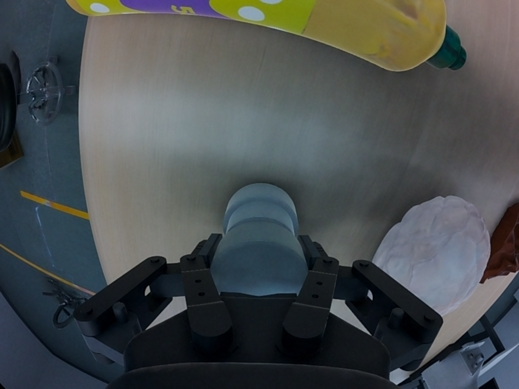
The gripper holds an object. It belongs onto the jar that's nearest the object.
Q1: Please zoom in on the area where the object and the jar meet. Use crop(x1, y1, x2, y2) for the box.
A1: crop(200, 190, 320, 310)
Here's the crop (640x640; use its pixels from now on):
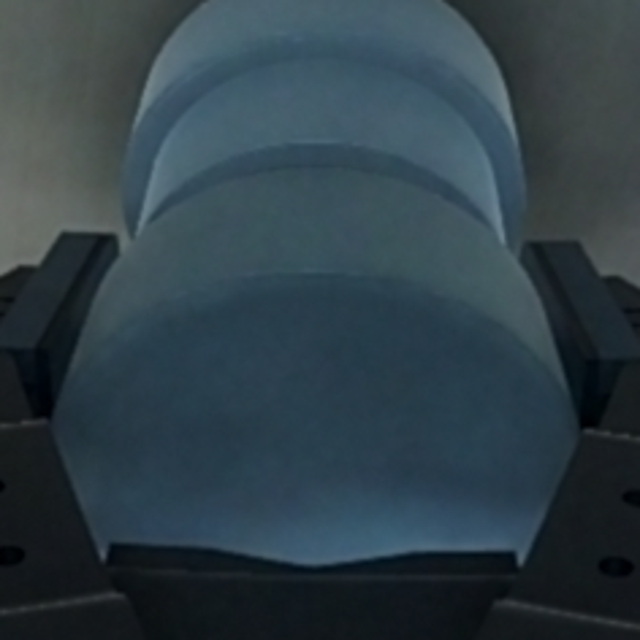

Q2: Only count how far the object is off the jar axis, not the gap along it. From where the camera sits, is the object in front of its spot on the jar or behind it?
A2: behind

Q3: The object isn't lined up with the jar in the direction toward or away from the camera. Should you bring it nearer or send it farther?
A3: Nearer

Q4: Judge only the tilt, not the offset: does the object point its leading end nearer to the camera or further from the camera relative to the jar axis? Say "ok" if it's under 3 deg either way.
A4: further

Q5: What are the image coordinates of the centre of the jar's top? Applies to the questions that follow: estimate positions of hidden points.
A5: (318, 303)

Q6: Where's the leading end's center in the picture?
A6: (316, 381)

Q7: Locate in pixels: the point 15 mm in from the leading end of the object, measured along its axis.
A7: (315, 460)

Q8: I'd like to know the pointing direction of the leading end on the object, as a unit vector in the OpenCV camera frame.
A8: [0.01, -0.29, 0.96]

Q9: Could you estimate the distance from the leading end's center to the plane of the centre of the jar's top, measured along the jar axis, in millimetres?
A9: 6.8

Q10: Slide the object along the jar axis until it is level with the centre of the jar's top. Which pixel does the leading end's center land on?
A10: (318, 342)
